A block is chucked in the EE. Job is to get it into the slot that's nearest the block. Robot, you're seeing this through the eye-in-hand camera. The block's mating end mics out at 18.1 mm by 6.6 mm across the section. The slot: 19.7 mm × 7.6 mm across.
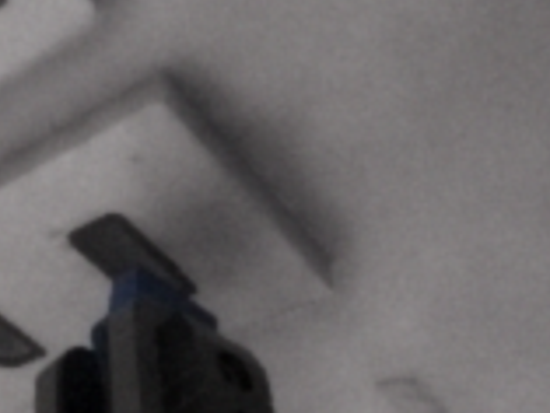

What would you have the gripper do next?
Swing the block's tail end 7° away from the camera, pivoting on its leading end. Turn it 12° clockwise, as seen from its tail end. Move the block 6.0 mm left and 0.6 mm away from the camera. Then guide it straight in.
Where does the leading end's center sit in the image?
[165, 301]
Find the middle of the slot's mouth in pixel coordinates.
[134, 264]
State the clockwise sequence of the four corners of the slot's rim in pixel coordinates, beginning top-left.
[80, 239], [115, 222], [185, 288], [151, 303]
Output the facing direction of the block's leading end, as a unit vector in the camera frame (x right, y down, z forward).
[0.06, -0.66, 0.75]
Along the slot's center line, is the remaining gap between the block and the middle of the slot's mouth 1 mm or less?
no
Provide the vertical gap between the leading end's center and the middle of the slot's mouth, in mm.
7.8
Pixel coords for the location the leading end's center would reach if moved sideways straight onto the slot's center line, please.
[129, 299]
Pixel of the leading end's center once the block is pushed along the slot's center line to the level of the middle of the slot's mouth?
[169, 266]
